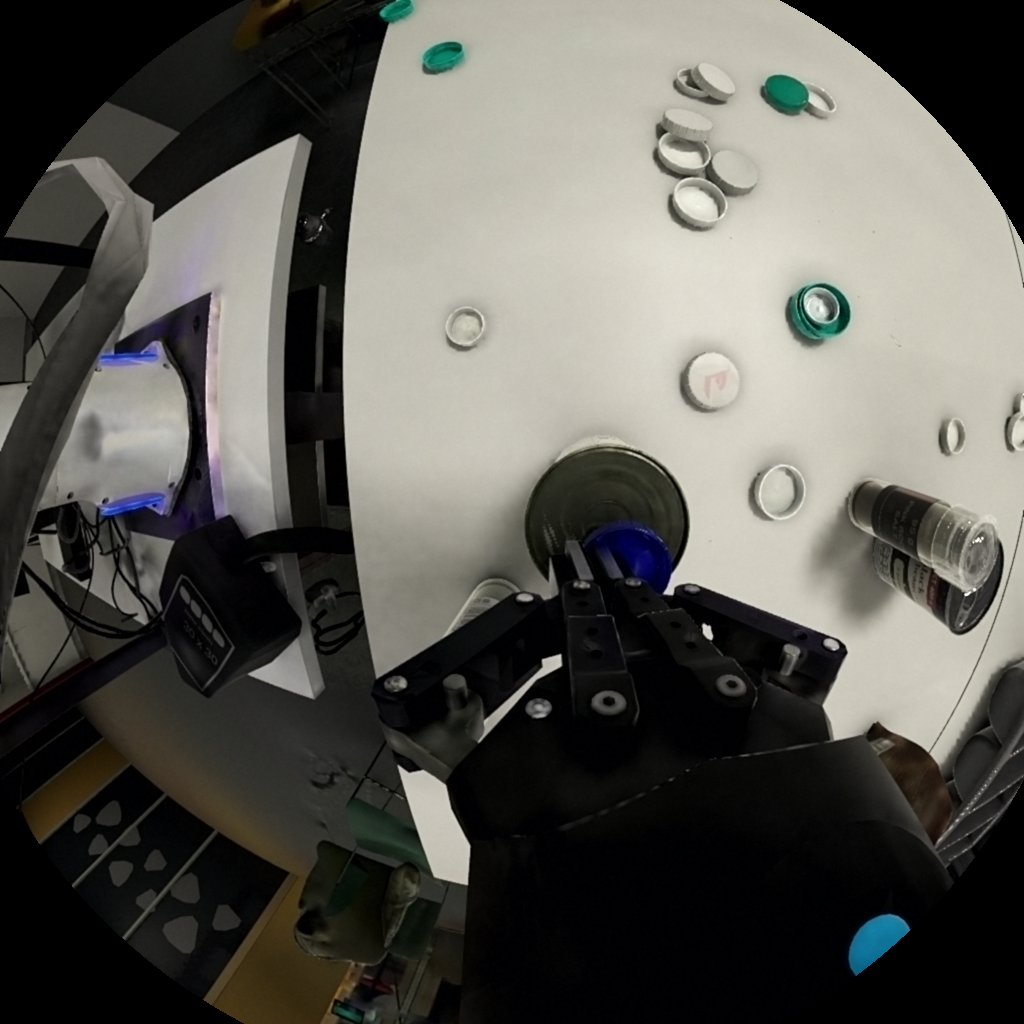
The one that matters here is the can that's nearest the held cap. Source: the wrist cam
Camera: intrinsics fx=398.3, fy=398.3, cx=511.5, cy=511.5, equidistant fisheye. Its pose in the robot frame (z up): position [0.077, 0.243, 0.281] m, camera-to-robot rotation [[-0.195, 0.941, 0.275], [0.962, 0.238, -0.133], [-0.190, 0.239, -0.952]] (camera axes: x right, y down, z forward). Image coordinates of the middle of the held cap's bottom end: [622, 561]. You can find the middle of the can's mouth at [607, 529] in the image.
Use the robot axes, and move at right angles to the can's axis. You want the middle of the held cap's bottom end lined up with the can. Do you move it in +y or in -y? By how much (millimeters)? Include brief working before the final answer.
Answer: Move right ≈ -4.0 mm, along [-0.43, 0.90, 0.00]
Move away from the camera ≈ -13.6 mm, along [0.90, 0.43, 0.00]
y: -4.0 × 0.9 + -13.6 × 0.43 = -9.4 mm
So: 9.4 mm -y
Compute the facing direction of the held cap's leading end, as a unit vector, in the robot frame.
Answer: [-0.05, -0.02, -1.00]
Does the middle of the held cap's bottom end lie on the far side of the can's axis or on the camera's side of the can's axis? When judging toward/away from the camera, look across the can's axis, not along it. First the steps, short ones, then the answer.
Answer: Leading end at [622, 561], can at [607, 529]
Gap along the axis ≈ 6.2 mm
Pushed straight in, it lands at [621, 556]
Its miss has a component of 28.9 px away from the camera
Scale that way ≈ 2.12 px/mm
Offset = 28.9 / 2.12 = 13.6 mm
So: far side
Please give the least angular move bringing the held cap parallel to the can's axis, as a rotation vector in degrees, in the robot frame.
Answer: [1, -3, 0]
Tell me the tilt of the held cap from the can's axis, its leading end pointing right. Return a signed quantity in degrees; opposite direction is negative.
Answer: 0
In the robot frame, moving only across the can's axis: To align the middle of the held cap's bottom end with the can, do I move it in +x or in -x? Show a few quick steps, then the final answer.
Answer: Move right ≈ -4.0 mm, along [-0.43, 0.90, 0.00]
Move away from the camera ≈ -13.6 mm, along [0.90, 0.43, 0.00]
x: -4.0 × -0.43 + -13.6 × 0.9 = -10.5 mm
So: -x
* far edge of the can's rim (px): [620, 602]
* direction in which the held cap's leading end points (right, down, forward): [0.18, -0.29, 0.94]
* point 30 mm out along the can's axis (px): [611, 552]
